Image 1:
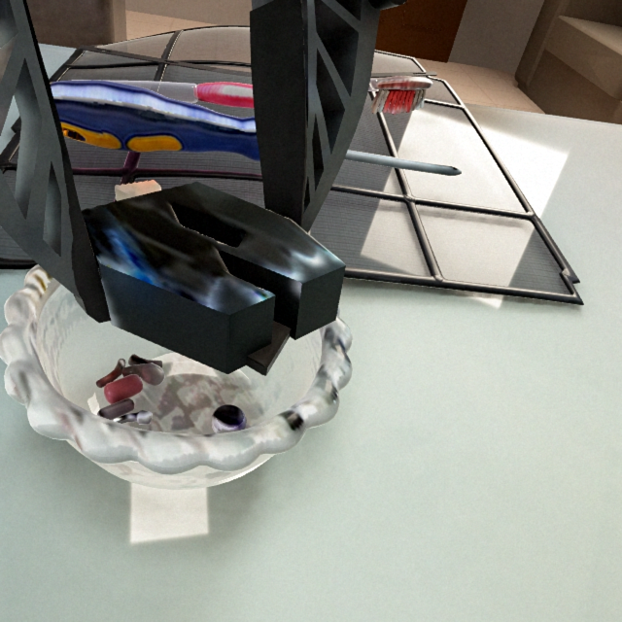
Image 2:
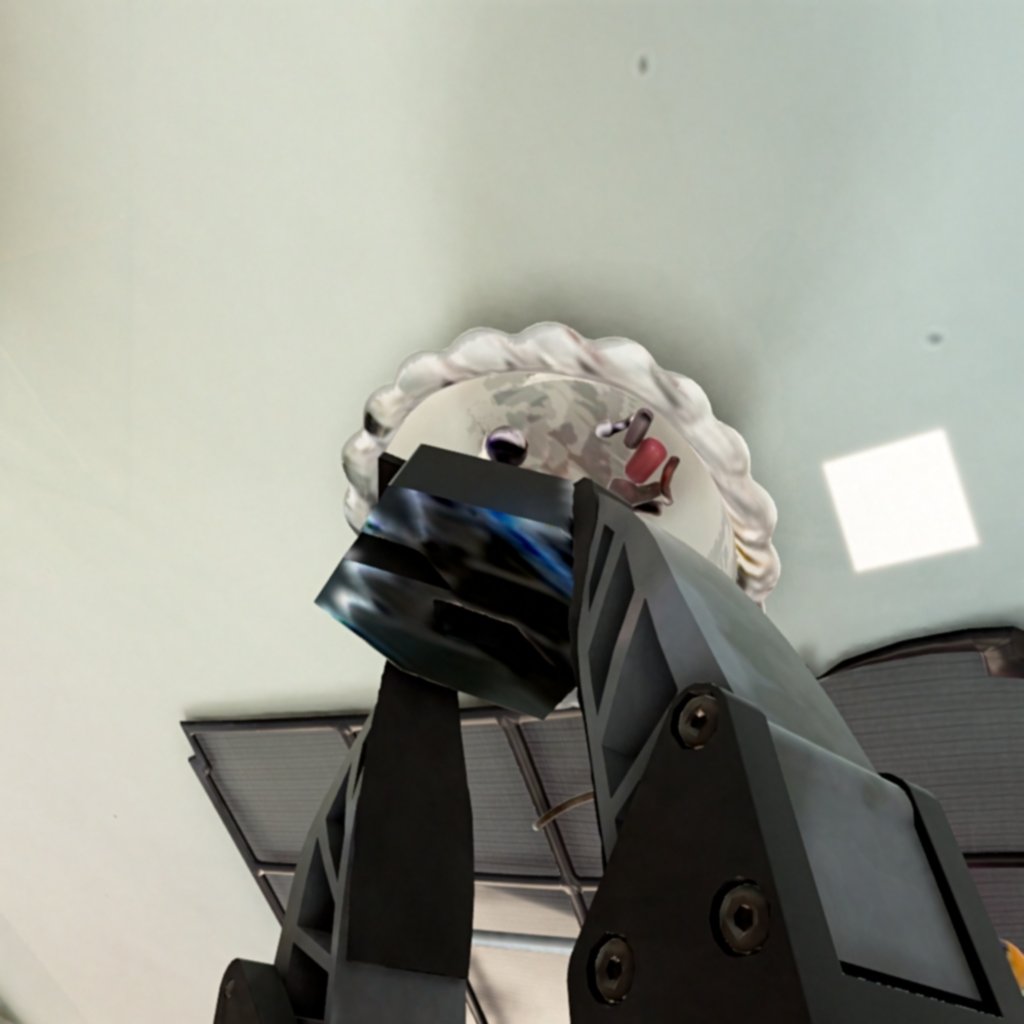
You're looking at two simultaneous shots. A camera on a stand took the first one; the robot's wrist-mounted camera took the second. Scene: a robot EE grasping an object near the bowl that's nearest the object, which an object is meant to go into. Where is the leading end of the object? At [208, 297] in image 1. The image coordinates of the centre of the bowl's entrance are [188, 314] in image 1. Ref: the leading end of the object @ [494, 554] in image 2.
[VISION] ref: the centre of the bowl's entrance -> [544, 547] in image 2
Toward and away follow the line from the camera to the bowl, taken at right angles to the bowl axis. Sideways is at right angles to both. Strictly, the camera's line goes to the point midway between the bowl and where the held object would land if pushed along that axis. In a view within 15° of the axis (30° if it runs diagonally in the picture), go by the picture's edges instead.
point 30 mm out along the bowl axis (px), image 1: [192, 216]
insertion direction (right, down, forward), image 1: [-0.17, 0.75, 0.64]
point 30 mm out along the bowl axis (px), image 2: [500, 636]
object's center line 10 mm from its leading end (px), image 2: [478, 584]
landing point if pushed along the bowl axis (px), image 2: [511, 524]
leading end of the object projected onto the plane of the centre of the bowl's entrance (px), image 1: [206, 332]
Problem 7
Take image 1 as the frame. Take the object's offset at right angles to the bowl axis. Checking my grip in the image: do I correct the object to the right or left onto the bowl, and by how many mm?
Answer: Left, 4.7 mm
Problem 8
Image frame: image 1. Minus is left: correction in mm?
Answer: -4.7 mm
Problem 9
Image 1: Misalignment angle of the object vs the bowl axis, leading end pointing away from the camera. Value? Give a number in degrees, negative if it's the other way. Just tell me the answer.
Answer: -1
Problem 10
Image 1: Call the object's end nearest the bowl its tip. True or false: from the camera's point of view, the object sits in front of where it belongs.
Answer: True
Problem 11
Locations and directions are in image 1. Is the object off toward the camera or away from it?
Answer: toward
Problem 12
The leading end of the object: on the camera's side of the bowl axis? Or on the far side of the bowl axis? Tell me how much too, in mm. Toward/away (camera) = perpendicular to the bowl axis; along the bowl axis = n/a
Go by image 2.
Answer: 1.3 mm to the camera's side
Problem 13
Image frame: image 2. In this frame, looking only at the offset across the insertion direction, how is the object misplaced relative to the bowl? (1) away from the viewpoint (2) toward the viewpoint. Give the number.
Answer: 2
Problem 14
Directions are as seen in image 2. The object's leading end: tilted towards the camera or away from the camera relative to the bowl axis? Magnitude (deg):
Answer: 1° towards
